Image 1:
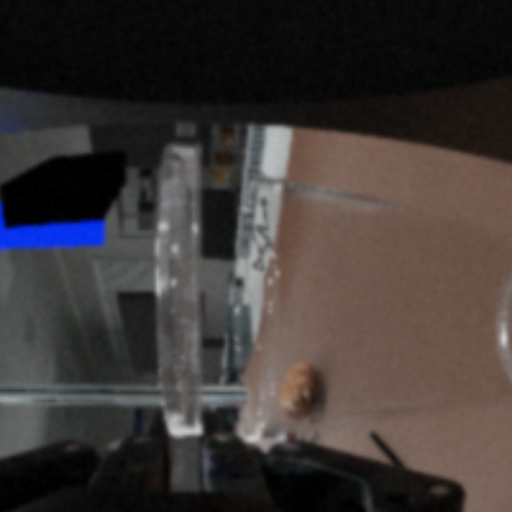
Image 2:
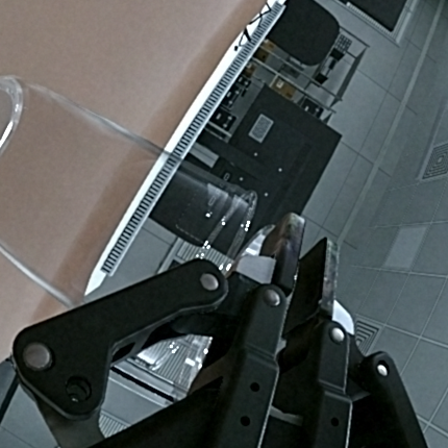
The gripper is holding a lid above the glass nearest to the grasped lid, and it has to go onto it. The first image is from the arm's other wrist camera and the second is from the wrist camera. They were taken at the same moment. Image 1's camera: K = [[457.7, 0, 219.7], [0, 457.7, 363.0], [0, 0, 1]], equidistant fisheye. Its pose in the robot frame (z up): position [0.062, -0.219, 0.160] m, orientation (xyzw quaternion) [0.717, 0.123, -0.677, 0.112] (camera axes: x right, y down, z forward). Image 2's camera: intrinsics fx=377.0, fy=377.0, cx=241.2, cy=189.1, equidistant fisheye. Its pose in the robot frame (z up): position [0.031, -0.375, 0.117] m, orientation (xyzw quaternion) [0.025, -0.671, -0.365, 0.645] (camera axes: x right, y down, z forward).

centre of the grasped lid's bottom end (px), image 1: [202, 288]
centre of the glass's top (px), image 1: [246, 308]
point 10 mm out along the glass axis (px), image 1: [219, 307]
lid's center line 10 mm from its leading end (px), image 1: [173, 289]
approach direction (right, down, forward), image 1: [1.00, 0.01, 0.06]
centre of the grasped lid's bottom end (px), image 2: [220, 315]
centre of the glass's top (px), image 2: [201, 280]
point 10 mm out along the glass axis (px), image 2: [219, 290]
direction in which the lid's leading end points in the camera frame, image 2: [-0.86, -0.50, -0.09]
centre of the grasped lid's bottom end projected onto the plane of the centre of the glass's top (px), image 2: [190, 298]
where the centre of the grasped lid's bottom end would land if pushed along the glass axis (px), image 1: [249, 289]
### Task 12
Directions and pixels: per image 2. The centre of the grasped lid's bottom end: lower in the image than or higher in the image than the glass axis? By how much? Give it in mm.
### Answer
lower, 10.2 mm
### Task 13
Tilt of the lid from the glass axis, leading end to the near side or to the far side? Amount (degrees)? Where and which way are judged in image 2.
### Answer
far side, 0.7°
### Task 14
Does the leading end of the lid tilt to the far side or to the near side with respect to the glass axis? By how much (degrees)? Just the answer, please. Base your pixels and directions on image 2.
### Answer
far side, 0.7°
